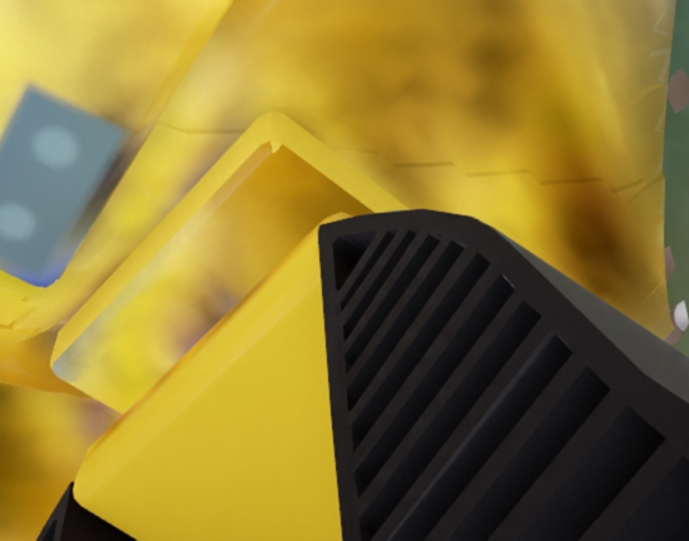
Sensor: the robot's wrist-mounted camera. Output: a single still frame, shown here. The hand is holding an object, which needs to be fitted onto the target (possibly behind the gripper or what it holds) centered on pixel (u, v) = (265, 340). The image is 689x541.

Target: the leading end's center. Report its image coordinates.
(334, 430)
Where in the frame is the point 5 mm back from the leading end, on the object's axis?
(328, 469)
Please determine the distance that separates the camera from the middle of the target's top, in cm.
11.5 cm
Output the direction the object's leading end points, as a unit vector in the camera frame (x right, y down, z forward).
[0.13, -0.58, 0.81]
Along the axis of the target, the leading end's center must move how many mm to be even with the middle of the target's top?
17.2 mm
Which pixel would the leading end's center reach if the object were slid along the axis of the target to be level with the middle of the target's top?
(331, 316)
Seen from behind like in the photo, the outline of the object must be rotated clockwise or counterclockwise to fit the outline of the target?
clockwise
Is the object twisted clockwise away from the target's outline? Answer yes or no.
No
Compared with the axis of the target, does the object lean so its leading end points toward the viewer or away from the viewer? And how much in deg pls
0 deg
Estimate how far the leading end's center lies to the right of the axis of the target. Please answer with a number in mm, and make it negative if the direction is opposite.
7.0
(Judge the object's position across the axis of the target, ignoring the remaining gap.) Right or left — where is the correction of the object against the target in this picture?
Left
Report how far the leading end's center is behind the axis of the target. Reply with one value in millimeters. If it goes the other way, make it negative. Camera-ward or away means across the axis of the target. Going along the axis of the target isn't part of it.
-3.5
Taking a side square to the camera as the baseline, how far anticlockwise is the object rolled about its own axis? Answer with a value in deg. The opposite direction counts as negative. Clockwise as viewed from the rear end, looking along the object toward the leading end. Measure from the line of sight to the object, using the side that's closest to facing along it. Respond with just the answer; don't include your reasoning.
-33
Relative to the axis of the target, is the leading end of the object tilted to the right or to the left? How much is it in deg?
8 deg right
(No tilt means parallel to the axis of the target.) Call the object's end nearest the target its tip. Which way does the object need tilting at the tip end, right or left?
Left
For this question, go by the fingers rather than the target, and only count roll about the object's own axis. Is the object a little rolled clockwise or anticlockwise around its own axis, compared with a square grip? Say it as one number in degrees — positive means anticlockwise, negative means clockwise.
-1
